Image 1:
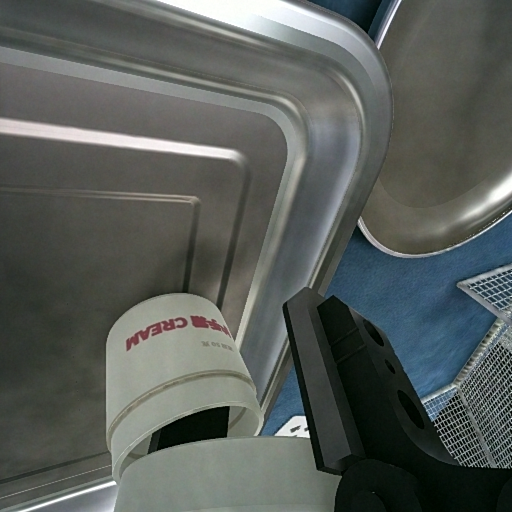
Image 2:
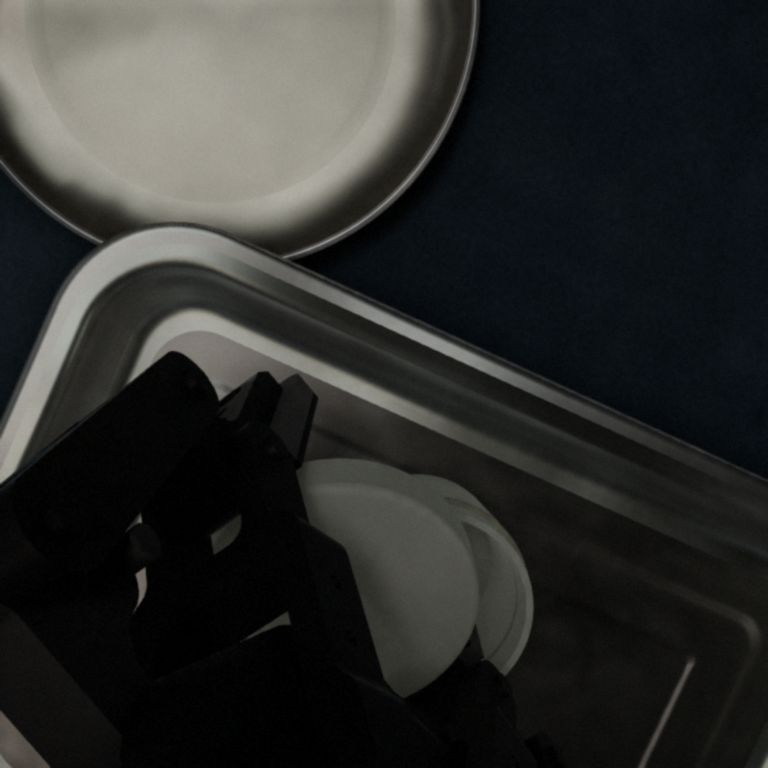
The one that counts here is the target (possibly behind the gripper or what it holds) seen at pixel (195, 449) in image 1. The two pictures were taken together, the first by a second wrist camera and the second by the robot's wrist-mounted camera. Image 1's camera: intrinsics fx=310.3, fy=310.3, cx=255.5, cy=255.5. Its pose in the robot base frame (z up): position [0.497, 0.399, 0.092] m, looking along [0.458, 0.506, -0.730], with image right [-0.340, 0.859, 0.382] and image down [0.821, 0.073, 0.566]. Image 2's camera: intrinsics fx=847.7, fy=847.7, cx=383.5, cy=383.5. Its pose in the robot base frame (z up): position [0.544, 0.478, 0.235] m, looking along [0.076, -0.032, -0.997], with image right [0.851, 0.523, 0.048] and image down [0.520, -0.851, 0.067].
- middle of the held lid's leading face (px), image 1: (250, 478)
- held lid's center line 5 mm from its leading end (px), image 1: (250, 507)
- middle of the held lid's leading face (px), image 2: (339, 574)
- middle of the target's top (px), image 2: (434, 609)
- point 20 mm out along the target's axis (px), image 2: (444, 642)
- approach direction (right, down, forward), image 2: [-0.05, -0.07, 1.00]
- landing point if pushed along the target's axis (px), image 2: (339, 548)
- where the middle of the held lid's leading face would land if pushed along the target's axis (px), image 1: (222, 397)
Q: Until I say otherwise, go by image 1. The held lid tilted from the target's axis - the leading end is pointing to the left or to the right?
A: right
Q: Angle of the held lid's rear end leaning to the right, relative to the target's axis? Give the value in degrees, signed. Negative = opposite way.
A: -20
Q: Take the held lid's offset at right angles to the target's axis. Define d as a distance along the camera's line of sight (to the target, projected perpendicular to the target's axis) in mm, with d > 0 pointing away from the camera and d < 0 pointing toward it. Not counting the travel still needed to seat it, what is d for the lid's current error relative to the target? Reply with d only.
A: -22.9
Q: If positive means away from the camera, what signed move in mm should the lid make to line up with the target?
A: +22.9 mm
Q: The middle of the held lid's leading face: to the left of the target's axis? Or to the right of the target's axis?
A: right
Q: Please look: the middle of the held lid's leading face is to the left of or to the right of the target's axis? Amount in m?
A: 0.0110 m right
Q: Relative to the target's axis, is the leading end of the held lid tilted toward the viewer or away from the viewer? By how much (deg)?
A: 4° toward
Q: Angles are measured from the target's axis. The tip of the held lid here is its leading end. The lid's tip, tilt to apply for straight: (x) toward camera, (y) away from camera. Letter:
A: y
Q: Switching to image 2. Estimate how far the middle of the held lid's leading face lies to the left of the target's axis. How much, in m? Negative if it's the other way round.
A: 0.0184
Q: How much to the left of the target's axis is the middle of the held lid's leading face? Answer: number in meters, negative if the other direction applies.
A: 0.0184
